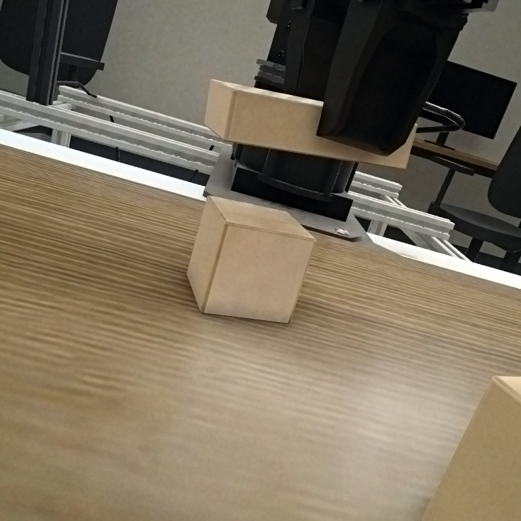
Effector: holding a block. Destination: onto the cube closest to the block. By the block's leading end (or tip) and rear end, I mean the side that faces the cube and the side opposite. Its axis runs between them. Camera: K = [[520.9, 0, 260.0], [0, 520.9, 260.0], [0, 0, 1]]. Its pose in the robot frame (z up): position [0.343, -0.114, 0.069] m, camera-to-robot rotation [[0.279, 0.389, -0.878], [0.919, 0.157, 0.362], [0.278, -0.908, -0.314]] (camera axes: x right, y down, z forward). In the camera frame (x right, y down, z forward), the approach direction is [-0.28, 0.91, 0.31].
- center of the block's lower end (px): (304, 147)
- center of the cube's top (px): (260, 216)
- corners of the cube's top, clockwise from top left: (205, 193), (288, 211), (319, 240), (225, 222)
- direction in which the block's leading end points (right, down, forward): [-0.20, 0.92, 0.34]

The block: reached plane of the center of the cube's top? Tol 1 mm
no
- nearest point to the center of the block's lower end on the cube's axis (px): (281, 142)
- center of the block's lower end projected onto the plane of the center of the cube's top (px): (282, 218)
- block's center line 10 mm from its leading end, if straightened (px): (314, 116)

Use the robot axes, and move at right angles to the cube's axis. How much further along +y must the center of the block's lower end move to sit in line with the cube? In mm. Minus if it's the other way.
-9

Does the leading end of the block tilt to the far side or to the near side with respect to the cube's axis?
far side

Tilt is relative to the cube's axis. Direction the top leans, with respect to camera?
Toward the camera.

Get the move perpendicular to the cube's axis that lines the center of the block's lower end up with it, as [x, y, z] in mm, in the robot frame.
[3.2, -9.1, 0.0]

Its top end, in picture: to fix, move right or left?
right

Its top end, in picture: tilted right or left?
left

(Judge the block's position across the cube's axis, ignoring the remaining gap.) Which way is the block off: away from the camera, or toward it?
away

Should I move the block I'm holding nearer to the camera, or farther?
I should move it nearer.

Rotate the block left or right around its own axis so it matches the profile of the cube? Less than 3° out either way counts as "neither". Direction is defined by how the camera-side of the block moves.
neither

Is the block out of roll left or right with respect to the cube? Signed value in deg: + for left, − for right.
-1

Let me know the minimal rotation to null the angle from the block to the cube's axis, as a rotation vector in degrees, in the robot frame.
[-5, 0, 0]
